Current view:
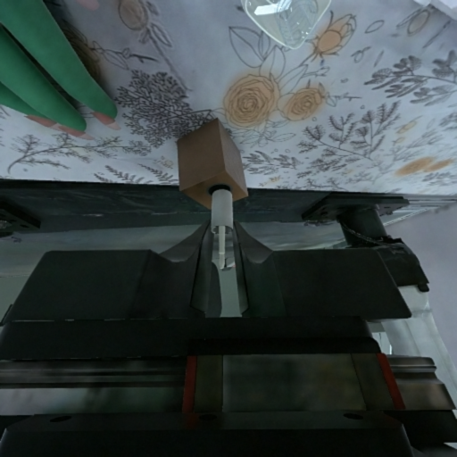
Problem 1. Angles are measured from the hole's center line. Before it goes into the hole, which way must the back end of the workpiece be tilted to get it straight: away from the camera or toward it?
The back end must be tilted 7° away from the camera.
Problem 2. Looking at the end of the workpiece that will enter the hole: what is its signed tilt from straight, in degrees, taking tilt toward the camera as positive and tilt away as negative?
-7°
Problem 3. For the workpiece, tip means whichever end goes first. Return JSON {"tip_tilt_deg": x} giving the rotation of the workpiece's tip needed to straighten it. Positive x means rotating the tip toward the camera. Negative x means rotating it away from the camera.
{"tip_tilt_deg": 7}
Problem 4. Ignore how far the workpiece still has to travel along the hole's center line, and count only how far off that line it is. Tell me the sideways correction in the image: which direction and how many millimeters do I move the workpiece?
Left, 1.7 mm
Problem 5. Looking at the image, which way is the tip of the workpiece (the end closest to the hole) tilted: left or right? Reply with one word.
right
